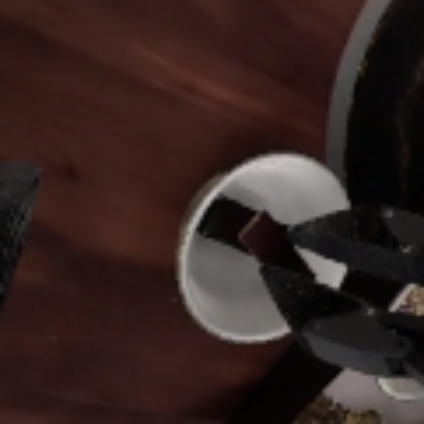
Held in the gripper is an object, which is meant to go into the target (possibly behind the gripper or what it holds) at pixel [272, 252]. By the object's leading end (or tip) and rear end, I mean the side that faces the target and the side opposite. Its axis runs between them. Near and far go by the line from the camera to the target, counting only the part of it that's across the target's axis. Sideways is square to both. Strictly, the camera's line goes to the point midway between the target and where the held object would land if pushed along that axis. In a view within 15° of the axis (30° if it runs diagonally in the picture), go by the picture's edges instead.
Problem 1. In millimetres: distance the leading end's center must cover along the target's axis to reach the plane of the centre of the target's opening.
Can't tell exactly from this far: roughly 0 to 39 mm. A closer look would settle it.
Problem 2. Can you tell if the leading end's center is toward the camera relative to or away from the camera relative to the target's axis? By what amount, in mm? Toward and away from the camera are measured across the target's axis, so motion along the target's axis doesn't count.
Can't tell exactly from this view: probably between 6.0 mm toward and 5.0 mm away. A closer look or another angle would help.
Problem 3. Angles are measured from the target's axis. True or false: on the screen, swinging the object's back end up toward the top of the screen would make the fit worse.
True
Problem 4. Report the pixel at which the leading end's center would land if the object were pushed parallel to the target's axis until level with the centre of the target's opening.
(269, 252)
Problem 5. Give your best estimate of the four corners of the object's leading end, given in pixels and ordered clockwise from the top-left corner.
(263, 207), (314, 276), (291, 304), (237, 236)
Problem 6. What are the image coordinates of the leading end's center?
(277, 257)
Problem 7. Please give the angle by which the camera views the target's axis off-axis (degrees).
38 degrees
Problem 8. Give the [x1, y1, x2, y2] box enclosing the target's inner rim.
[186, 161, 346, 335]
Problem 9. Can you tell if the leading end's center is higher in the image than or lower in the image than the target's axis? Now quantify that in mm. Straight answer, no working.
Lower, 0.7 mm
